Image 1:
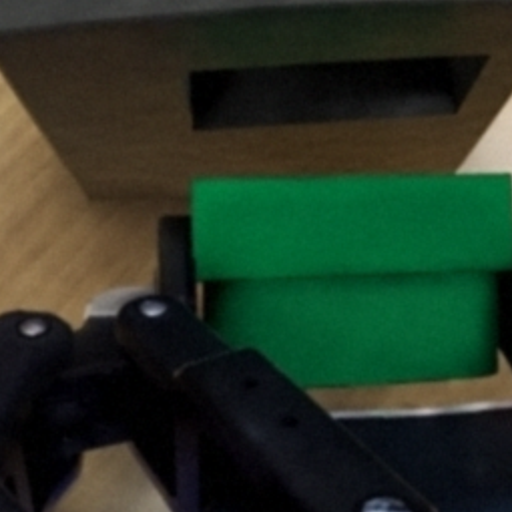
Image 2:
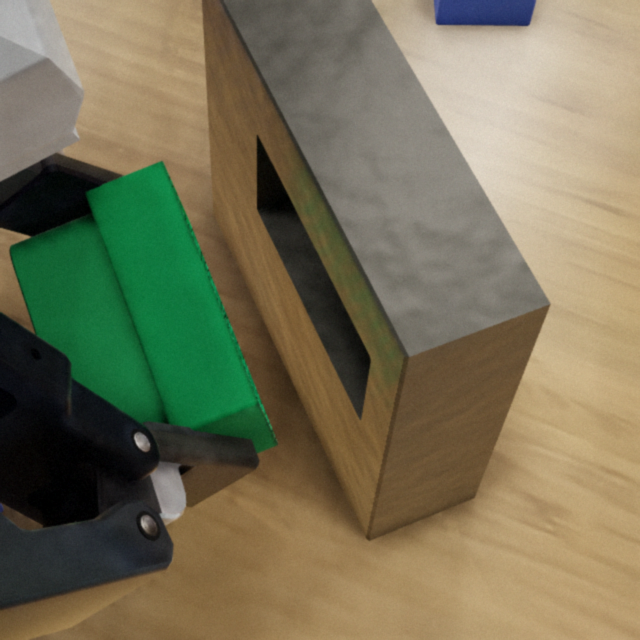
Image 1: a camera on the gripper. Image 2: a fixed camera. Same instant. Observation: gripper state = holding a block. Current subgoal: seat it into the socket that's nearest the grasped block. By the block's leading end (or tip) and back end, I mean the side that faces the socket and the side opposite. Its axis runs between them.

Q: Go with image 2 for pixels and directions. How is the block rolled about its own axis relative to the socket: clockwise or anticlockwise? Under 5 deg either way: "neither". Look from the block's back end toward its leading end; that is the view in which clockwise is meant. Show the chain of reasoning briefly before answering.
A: Across its leading end, its midline runs from (176, 191) to (269, 425)
Matched to the socket, that would run from (177, 194) to (268, 422)
So it's rolled about 3° clockwise
Final answer: neither
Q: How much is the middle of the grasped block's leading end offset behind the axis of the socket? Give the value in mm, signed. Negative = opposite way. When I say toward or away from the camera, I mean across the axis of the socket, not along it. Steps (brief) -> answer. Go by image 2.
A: Image 2: leading end at (220, 303), socket at (308, 277)
Image 1: leading end at (344, 186), socket at (333, 94)
Let g be the gap along the axis, d the offset away from image 2's camera, and s the offset downward in image 2
s ≈ -1.1 mm
In image 2 it looks 20.7 mm out along the axis: 0.97 g + 0.23 d = 20.7
In image 1 it looks 0.1 mm across the axis (right is positive): -0.6 d + 0.8 s = 0.1
Solving: g = 21.7 mm, d = -1.6 mm
Final answer: -1.6
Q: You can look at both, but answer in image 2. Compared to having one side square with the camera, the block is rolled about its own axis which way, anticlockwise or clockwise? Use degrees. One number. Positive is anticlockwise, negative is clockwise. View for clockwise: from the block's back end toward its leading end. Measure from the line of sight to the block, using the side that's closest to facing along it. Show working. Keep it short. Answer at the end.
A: Across its leading end, its midline runs from (176, 191) to (269, 425)
Square to the camera, that would run from (168, 174) to (273, 431)
So it's rolled about 25° anticlockwise
Final answer: 25
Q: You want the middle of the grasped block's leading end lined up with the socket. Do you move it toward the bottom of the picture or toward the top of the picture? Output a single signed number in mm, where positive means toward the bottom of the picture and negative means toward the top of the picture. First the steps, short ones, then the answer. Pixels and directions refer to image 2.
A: Leading end at (220, 303), socket at (308, 277)
Gap along the axis ≈ 21.7 mm
Pushed straight in, it lands at (308, 272)
Its miss has a component of 4.9 px toward the top of the picture
Scale that way ≈ 4.33 px/mm
Offset = 4.9 / 4.33 = 1.1 mm
Final answer: 1.1
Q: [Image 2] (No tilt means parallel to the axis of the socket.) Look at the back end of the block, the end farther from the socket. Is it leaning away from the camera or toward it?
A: Away
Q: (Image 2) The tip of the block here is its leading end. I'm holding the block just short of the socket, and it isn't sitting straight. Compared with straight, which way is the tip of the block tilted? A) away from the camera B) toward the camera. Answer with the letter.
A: B
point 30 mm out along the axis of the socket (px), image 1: (348, 227)
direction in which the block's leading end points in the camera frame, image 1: [-0.02, -0.99, 0.13]
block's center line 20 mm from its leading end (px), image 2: (138, 336)
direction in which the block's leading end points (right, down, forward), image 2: [0.93, -0.38, 0.05]
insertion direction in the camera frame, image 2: [0.92, -0.33, 0.23]
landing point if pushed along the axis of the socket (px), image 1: (333, 90)
